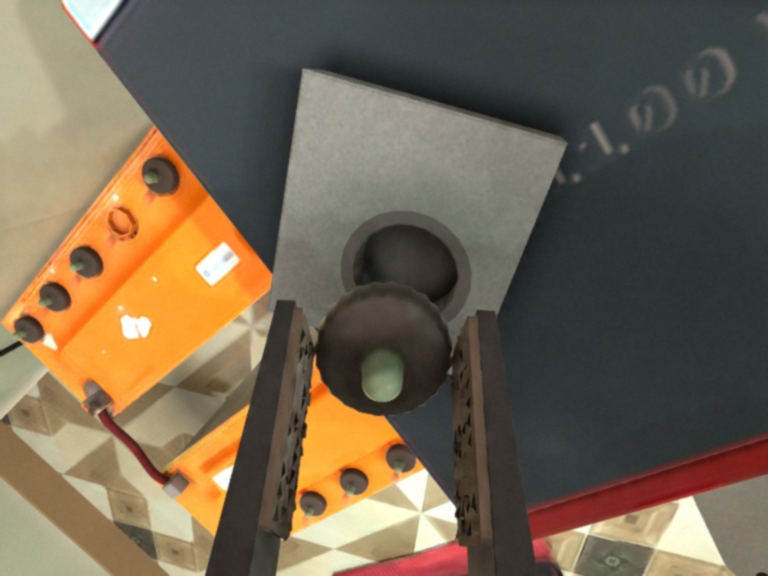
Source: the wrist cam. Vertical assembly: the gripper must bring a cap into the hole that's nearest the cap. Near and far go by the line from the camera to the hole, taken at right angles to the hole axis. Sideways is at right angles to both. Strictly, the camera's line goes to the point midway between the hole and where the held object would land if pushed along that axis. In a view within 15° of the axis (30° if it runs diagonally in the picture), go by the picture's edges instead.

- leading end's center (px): [383, 342]
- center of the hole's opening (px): [404, 276]
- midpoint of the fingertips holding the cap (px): [384, 333]
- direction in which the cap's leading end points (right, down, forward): [0.02, -0.31, 0.95]
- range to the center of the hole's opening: 15.9 cm
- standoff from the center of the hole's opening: 38.5 mm
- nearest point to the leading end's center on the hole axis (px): [376, 329]
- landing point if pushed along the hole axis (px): [409, 287]
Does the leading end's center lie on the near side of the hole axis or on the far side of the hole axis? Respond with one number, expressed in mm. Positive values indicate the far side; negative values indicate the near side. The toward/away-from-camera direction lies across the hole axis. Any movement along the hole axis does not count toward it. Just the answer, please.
2.9
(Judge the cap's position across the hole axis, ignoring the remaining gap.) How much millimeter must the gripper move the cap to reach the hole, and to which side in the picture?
3.5 mm to the left
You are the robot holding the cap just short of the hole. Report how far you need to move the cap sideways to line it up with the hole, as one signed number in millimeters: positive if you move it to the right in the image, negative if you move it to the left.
-3.5 mm
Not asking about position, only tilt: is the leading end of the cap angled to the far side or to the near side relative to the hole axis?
far side
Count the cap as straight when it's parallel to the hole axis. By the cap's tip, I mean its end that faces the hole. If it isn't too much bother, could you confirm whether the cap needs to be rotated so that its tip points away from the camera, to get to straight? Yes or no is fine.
No
